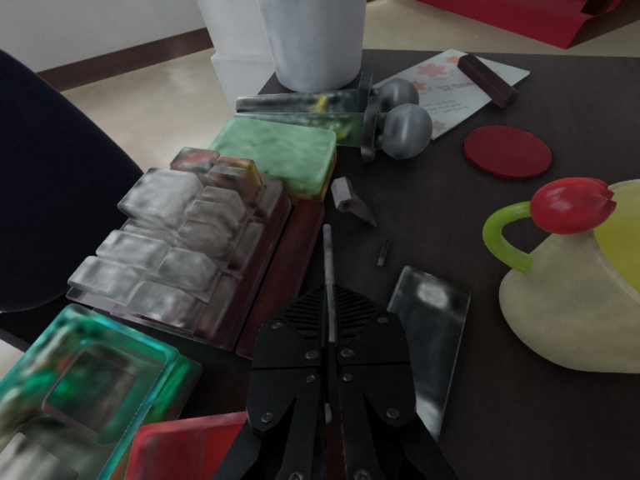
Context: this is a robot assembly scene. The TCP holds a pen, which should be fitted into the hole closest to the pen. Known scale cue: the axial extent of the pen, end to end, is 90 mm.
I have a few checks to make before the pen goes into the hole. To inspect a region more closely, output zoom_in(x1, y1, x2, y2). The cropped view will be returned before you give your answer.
zoom_in(280, 170, 380, 270)
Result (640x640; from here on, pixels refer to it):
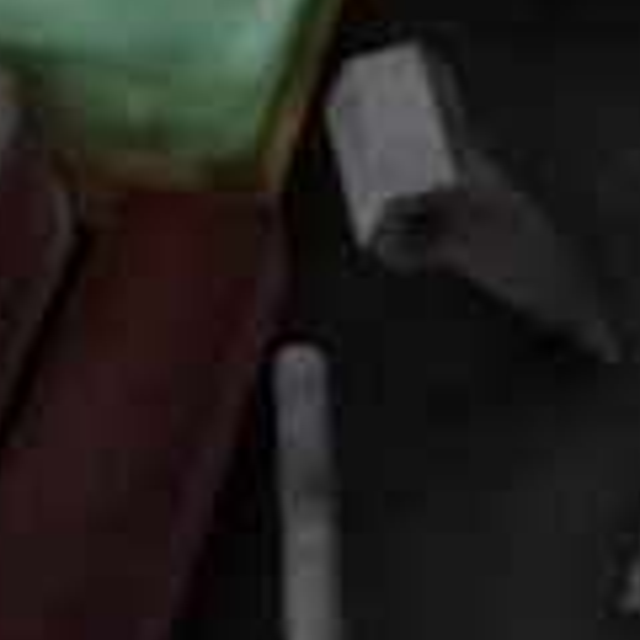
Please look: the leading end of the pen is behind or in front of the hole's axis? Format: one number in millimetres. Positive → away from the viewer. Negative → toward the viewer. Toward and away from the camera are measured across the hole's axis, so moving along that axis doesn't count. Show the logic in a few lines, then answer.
Leading end at (299, 357), hole at (428, 229)
Gap along the axis ≈ 12.1 mm
Pushed straight in, it lands at (284, 285)
Its miss has a component of 17.4 px away from the viewer
Scale that way ≈ 4.63 px/mm
Offset = 17.4 / 4.63 = 3.8 mm
Answer: 3.8
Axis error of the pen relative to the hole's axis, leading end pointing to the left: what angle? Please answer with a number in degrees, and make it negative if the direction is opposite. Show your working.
Leading end at (299, 357)
30 mm back along its center line: (310, 559)
If it were straight, that would be at (343, 559)
The difference has a component of 31.5 px to the left
At about 8.33 px/mm, that's 31.5 / 8.33 = 3.8 mm
Its tail end leans asin(3.8 / 30) = 7° that way, so its leading end points to the right
Answer: -7
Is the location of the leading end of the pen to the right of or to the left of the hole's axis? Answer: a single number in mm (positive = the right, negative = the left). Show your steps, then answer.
Leading end at (299, 357), hole at (428, 229)
Gap along the axis ≈ 12.1 mm
Pushed straight in, it lands at (284, 285)
Its miss has a component of 153.3 px to the left
Scale that way ≈ 7.55 px/mm
Offset = 153.3 / 7.55 = 20.3 mm
Answer: -20.3
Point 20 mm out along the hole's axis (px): (463, 351)
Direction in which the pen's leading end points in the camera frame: [-0.03, -0.84, 0.55]
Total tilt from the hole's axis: 8°
